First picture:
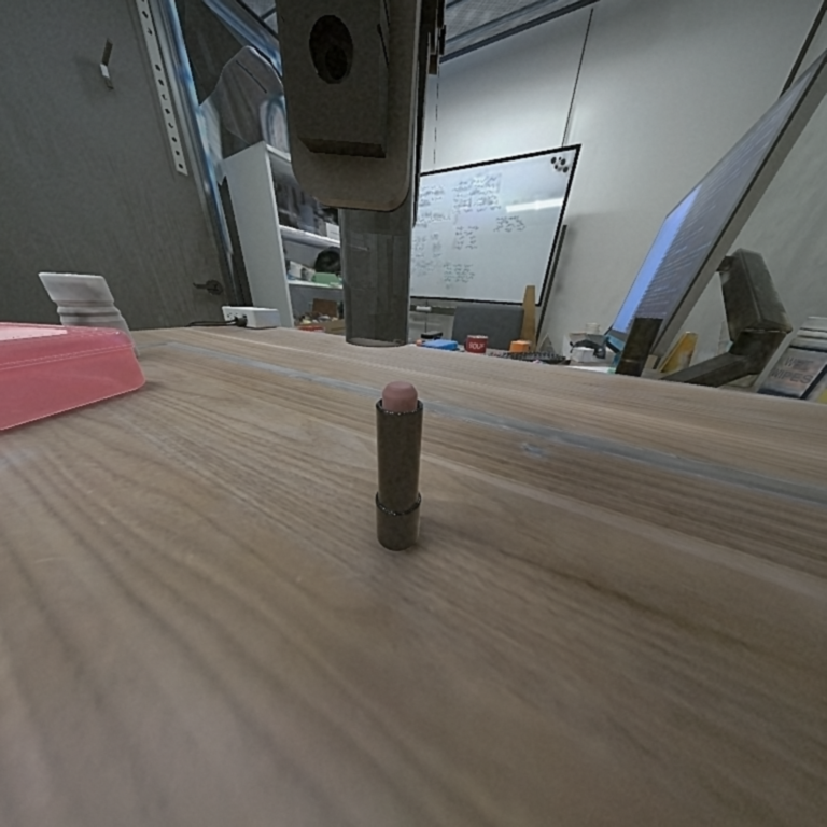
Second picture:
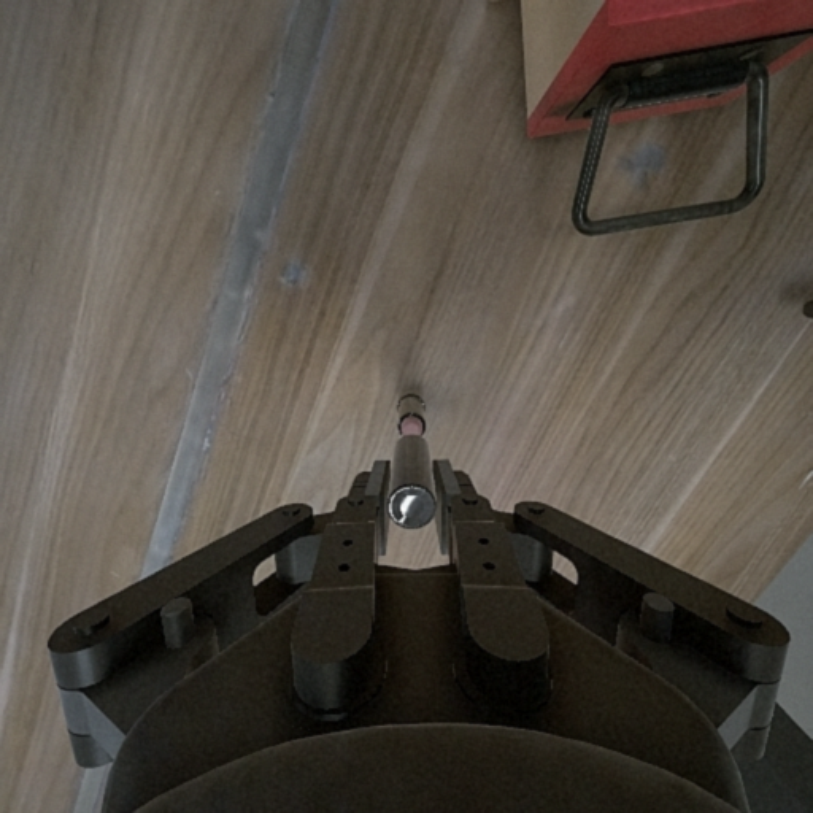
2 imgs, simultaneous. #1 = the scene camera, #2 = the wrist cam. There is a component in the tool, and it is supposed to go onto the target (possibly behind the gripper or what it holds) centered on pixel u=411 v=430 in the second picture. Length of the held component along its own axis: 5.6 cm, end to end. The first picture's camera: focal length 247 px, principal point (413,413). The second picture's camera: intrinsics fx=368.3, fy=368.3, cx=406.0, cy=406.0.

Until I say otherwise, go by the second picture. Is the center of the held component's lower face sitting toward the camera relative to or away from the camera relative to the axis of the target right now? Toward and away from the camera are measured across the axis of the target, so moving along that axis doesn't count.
away

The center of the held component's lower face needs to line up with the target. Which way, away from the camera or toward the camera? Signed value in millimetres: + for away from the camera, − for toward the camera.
-7.1
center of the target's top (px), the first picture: (400,384)
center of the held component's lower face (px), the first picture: (377,341)
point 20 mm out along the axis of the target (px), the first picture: (401,318)
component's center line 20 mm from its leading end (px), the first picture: (376,264)
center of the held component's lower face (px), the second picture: (412,451)
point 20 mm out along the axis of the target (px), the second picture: (412,443)
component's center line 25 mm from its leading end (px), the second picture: (412,471)
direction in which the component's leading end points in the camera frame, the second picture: [0.02, -0.24, 0.97]
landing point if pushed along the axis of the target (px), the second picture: (411,442)
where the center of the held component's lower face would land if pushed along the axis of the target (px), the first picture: (378,383)
